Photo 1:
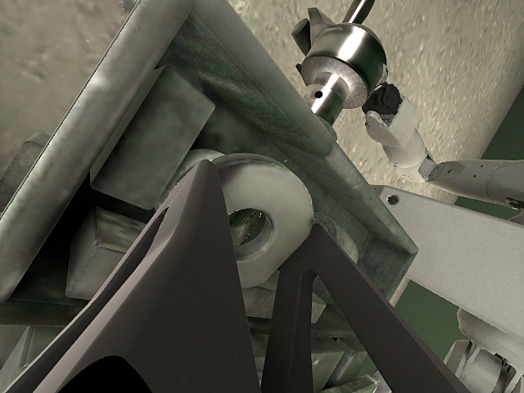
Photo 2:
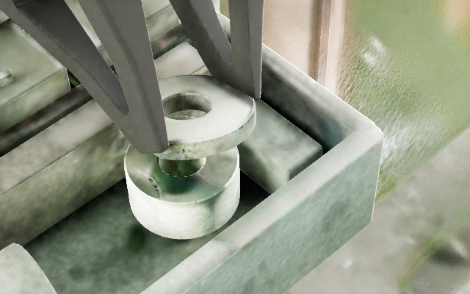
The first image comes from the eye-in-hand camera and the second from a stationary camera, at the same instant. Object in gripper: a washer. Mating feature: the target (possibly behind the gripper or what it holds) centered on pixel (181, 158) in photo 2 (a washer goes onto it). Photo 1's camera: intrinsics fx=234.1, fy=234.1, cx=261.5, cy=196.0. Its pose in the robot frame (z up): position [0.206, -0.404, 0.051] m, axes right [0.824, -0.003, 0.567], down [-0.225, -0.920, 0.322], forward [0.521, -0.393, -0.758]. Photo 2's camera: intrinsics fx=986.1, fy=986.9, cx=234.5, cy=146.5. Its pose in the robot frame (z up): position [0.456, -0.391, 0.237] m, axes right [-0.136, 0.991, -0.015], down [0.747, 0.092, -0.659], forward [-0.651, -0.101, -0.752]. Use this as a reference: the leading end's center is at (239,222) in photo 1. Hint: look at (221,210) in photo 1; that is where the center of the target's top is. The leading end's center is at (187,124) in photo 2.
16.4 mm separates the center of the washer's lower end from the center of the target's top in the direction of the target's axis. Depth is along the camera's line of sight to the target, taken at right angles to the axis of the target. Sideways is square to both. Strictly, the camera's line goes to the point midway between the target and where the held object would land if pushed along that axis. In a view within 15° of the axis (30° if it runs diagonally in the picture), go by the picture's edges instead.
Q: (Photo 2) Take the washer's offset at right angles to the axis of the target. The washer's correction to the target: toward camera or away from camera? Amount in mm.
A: Toward camera, 1 mm.
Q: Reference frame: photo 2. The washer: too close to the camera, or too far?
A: Too far
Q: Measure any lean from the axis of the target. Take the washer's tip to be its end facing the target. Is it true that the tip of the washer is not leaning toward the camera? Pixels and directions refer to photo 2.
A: No
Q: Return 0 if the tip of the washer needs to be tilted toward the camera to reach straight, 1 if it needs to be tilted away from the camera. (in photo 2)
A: 1
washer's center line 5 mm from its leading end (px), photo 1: (242,231)
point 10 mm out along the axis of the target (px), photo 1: (233,221)
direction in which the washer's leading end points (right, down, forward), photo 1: [-0.30, -0.45, 0.84]
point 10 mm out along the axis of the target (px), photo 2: (179,138)
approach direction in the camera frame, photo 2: [0.02, 0.66, 0.75]
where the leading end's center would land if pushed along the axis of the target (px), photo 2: (190,156)
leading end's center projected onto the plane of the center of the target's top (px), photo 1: (217,204)
